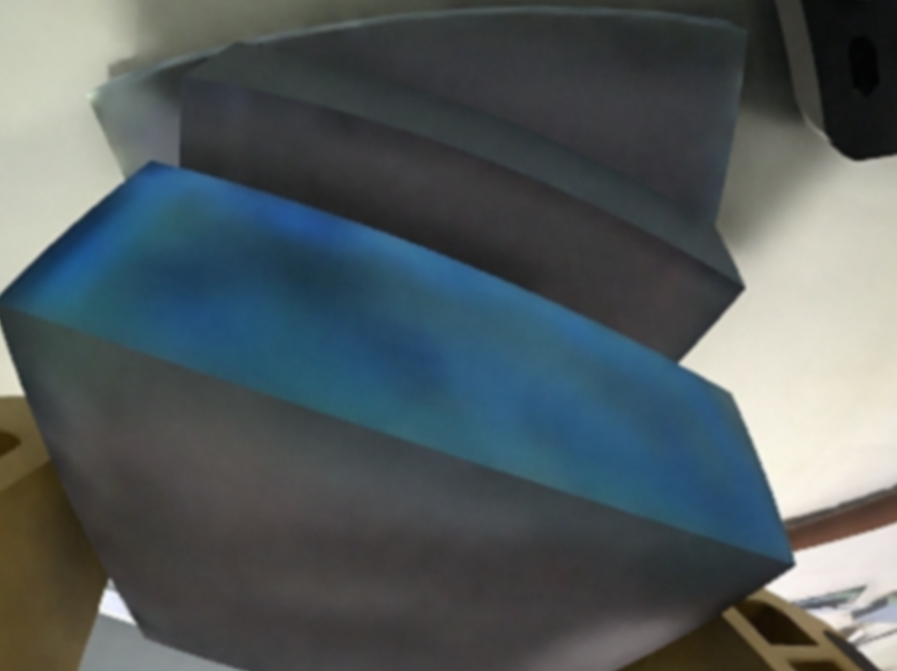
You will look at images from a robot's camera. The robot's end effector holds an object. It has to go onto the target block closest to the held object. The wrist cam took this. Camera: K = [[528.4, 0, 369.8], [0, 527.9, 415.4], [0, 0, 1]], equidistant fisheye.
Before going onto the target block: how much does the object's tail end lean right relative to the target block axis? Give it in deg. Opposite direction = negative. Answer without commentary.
3
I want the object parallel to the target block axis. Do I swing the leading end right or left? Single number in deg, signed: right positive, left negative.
3
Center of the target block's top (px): (422, 331)
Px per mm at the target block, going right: 5.7
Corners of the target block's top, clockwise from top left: (180, 74), (754, 290), (551, 486), (181, 373)
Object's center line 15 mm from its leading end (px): (377, 573)
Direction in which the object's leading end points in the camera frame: [0.13, -0.72, 0.68]
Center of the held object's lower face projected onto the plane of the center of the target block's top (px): (419, 332)
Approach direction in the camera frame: [0.19, -0.79, 0.58]
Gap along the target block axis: 29.7 mm
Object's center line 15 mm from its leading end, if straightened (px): (370, 578)
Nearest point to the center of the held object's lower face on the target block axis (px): (395, 478)
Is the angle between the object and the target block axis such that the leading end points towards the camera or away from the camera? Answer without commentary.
Away
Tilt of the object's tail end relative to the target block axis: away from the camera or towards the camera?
Towards
